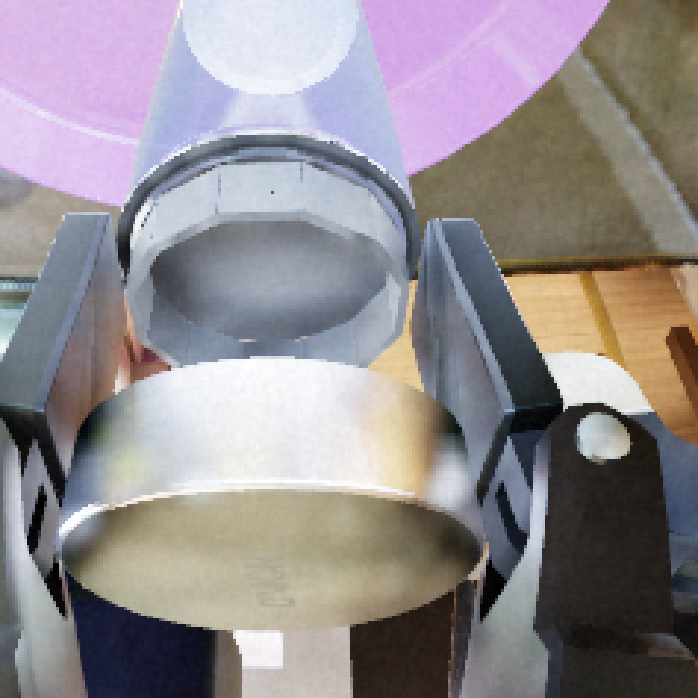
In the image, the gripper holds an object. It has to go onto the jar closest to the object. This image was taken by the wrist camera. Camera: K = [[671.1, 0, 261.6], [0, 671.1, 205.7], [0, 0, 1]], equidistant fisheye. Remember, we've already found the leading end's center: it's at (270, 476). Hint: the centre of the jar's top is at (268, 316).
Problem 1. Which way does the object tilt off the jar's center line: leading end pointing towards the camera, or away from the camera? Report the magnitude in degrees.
away, 3°
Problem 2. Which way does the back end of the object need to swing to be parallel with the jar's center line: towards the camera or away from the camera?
away
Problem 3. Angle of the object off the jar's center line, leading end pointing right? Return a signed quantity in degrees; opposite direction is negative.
0
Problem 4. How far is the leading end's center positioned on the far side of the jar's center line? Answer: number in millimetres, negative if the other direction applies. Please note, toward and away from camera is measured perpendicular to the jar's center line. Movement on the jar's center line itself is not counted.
+0.7
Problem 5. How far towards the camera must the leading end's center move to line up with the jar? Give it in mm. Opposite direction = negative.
+0.7
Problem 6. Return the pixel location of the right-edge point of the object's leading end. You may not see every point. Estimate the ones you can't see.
(461, 469)
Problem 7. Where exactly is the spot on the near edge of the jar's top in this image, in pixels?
(268, 209)
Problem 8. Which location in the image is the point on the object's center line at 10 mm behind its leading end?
(270, 558)
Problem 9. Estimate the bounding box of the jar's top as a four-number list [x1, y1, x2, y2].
[127, 209, 409, 392]
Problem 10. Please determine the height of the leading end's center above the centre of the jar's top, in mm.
22.7 mm
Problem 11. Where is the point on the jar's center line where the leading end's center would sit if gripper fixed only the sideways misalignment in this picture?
(267, 473)
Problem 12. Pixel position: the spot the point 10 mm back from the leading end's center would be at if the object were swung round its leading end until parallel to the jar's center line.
(270, 560)
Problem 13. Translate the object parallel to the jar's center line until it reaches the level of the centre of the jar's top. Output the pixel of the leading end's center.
(271, 319)
